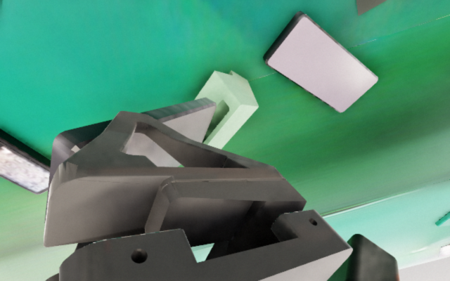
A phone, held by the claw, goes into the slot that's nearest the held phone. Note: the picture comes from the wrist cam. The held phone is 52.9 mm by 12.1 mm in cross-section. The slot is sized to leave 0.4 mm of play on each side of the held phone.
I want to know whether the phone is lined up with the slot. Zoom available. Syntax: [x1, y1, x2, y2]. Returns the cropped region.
[30, 0, 240, 210]
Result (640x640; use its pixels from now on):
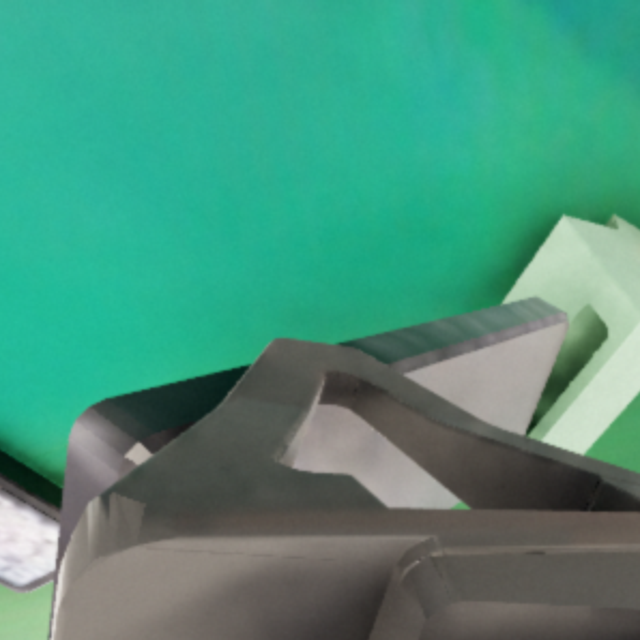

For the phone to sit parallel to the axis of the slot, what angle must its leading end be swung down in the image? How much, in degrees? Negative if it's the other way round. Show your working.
Leading end at (525, 387)
50 mm back along its center line: (416, 436)
If it were straight, that would be at (372, 386)
The difference has a component of 48.7 px down in the image
At about 4.44 px/mm, that's 48.7 / 4.44 = 11.0 mm
Its tail end leans asin(11.0 / 50) = 13° that way, so its leading end points up in the image
Answer: +13

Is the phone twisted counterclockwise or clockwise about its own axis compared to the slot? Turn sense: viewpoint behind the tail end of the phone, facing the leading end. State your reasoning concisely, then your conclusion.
Across its leading end, its midline runs from (508, 377) to (541, 397)
Matched to the slot, that would run from (511, 373) to (539, 401)
So it's rolled about 16° counterclockwise
Answer: counterclockwise

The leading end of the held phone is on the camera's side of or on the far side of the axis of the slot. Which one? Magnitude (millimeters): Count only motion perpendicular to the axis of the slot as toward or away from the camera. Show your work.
Leading end at (525, 387), slot at (547, 382)
Gap along the axis ≈ 12.7 mm
Pushed straight in, it lands at (555, 387)
Its miss has a component of 8.4 px towards the camera
Scale that way ≈ 2.54 px/mm
Offset = 8.4 / 2.54 = 3.3 mm
Answer: camera's side, 3.3 mm

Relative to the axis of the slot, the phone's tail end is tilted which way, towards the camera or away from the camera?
towards

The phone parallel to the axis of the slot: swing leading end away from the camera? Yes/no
no

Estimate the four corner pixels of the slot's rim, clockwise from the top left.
(587, 300), (612, 332), (510, 457), (490, 426)

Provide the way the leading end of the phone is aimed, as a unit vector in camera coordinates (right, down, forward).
[0.40, -0.26, 0.88]
